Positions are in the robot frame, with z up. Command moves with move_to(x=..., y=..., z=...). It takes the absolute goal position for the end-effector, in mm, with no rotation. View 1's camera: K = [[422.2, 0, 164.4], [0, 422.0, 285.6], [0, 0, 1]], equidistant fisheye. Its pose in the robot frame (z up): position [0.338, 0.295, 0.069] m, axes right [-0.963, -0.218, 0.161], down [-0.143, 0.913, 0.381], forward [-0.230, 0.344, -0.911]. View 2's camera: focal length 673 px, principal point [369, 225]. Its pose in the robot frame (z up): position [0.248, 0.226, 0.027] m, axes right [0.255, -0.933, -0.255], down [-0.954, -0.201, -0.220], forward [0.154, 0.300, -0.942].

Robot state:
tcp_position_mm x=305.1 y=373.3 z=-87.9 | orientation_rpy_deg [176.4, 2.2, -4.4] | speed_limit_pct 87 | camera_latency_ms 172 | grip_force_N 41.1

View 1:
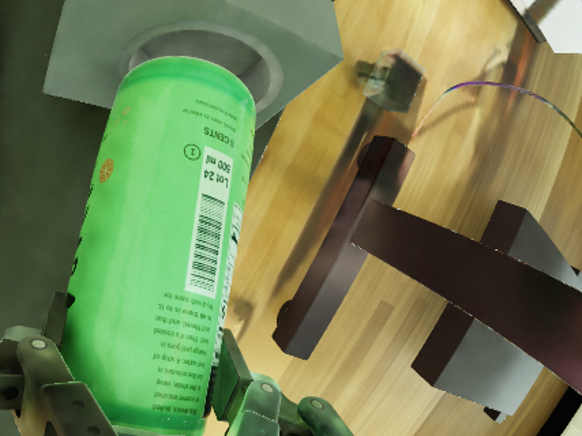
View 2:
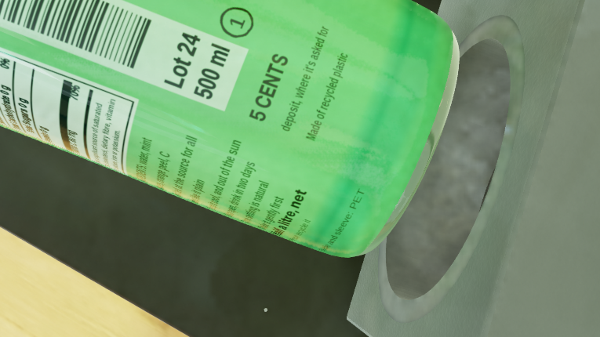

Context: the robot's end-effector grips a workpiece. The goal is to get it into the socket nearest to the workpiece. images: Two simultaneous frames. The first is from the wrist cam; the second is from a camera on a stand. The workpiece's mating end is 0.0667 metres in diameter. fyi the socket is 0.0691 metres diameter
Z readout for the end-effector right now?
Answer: -87.9 mm

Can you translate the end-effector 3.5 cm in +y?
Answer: move_to(x=305.1, y=408.3, z=-87.9)

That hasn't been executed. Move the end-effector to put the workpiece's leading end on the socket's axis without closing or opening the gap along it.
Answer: move_to(x=301.4, y=371.4, z=-84.9)
